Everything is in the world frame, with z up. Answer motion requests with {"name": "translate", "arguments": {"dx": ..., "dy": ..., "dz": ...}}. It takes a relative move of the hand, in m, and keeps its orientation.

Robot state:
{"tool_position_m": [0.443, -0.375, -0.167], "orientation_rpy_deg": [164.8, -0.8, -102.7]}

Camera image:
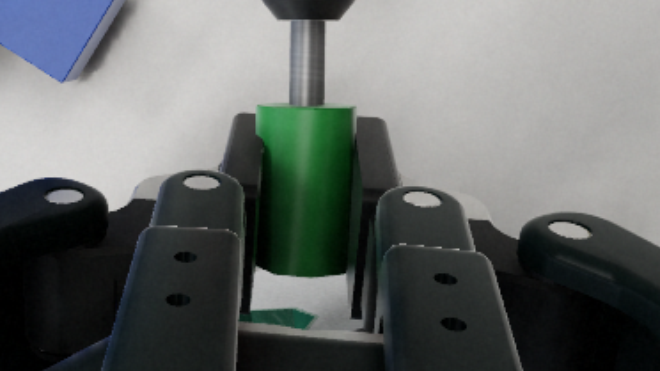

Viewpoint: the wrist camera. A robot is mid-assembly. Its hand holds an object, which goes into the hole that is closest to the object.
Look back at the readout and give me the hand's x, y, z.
[0.443, -0.375, -0.167]

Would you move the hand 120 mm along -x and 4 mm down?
{"name": "translate", "arguments": {"dx": -0.120, "dy": 0.000, "dz": -0.004}}
